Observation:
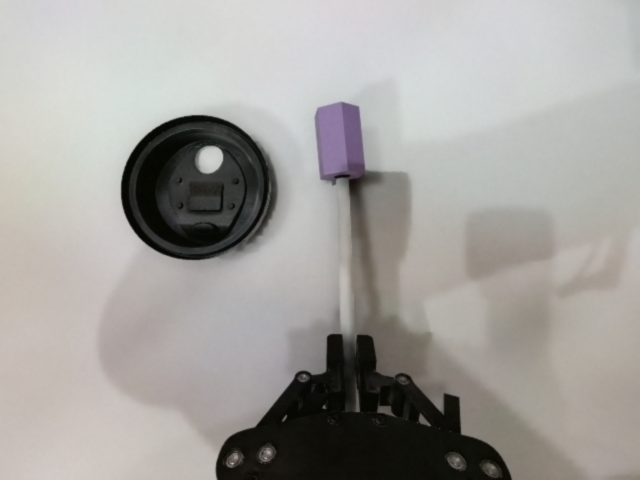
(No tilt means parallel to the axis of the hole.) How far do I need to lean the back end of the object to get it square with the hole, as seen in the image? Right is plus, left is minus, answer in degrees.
4°
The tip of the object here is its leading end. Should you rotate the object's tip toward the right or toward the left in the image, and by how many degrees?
Toward the left, 4°
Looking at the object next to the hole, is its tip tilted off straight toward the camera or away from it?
Its tip is tilted off away from the camera.
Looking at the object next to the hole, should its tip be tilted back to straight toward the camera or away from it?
Its tip should be tilted back toward the camera.
